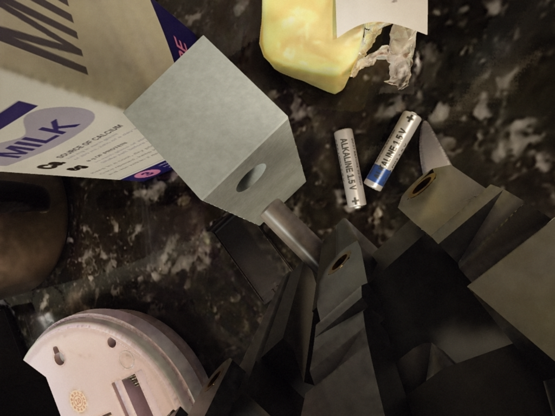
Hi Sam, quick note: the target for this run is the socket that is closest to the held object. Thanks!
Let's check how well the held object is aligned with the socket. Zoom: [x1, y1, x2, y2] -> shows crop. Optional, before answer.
[190, 130, 350, 290]
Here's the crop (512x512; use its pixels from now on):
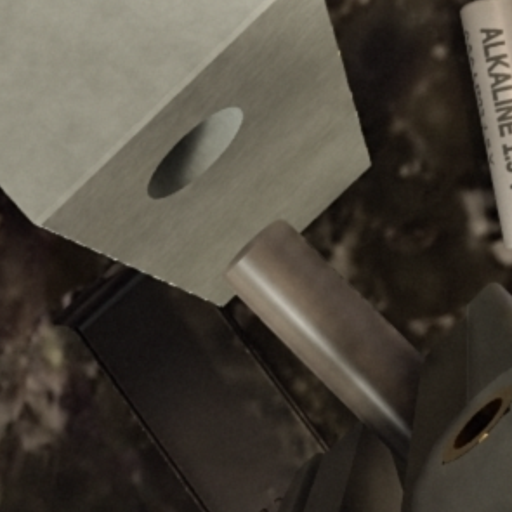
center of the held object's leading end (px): (249, 245)
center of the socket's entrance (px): (195, 153)
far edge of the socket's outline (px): (208, 167)
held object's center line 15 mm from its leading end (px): (340, 336)
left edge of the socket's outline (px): (149, 197)
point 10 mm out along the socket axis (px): (252, 213)
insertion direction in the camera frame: [-0.68, -0.71, 0.20]
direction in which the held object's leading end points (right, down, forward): [-0.70, -0.70, 0.11]
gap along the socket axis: 12 mm
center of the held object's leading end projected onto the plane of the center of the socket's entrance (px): (183, 175)

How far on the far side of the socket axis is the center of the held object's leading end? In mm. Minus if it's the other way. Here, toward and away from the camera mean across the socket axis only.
+3

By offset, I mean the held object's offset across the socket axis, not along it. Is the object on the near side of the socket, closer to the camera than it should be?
No

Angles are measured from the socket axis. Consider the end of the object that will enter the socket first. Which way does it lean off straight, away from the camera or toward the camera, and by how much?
Toward the camera, 5°

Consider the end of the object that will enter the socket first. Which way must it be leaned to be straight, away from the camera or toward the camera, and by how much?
Away from the camera, 5°

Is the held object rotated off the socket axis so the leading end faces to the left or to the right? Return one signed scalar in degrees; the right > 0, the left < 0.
-1
